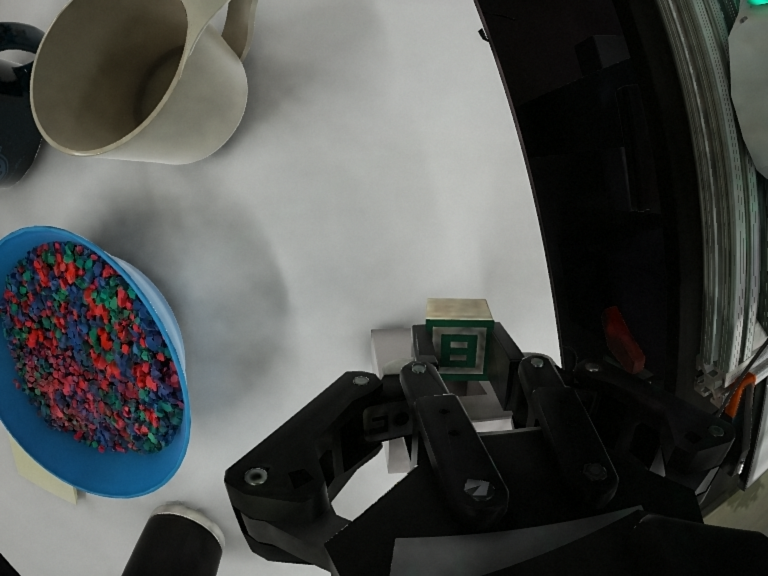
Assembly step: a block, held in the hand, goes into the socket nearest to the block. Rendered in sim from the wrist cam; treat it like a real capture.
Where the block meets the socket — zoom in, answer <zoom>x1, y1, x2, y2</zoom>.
<zoom>360, 290, 500, 430</zoom>
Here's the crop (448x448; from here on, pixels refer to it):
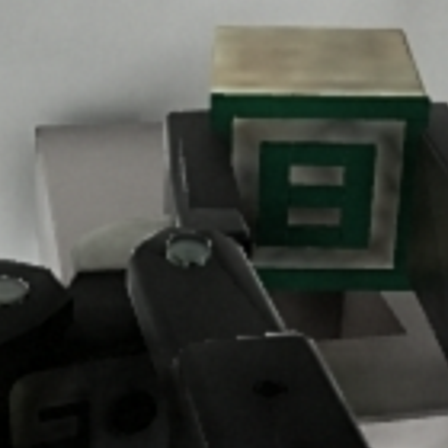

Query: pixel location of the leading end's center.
[305, 241]

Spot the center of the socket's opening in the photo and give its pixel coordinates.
[281, 293]

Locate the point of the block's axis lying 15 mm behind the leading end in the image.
[310, 146]

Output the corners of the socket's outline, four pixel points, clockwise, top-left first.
[166, 255], [348, 245], [408, 334], [200, 349]

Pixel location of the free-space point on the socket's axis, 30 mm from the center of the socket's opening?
[294, 99]

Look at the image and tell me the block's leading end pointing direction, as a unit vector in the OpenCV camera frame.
[0.02, 0.95, 0.30]

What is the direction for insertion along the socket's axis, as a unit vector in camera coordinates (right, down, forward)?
[-0.01, 0.97, 0.24]

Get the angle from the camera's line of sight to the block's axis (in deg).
62

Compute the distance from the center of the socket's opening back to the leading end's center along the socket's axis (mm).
8.5

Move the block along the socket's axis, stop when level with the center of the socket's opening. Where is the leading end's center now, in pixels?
[301, 293]

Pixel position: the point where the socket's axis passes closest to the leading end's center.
[285, 241]

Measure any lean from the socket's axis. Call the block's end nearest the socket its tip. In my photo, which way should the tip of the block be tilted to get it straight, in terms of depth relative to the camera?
Toward the camera

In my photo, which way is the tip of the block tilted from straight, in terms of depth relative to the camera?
Away from the camera

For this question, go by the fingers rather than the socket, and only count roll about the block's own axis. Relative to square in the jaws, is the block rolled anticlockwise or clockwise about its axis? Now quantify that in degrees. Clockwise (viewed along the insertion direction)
7° clockwise

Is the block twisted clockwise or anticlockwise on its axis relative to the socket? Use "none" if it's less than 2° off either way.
Clockwise

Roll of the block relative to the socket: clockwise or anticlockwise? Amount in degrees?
12° clockwise

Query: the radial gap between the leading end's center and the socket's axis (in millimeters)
3.0
